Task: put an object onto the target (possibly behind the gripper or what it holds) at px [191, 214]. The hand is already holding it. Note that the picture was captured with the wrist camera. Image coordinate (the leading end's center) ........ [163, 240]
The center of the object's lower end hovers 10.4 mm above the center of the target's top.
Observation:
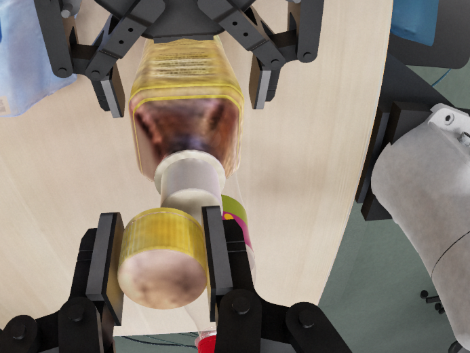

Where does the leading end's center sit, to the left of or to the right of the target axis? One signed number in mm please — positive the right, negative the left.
-11.1
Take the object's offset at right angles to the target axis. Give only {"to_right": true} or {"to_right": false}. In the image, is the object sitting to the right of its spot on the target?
{"to_right": false}
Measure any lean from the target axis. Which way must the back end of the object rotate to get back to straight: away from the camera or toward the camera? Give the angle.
Away from the camera, 9°
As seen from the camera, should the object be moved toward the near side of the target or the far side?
near
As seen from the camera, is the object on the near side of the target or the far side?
far
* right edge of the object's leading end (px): [204, 240]
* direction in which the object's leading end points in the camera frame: [-0.01, -0.66, 0.75]
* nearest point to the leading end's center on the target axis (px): [192, 233]
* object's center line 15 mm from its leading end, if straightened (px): [163, 272]
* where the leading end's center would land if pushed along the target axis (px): [164, 221]
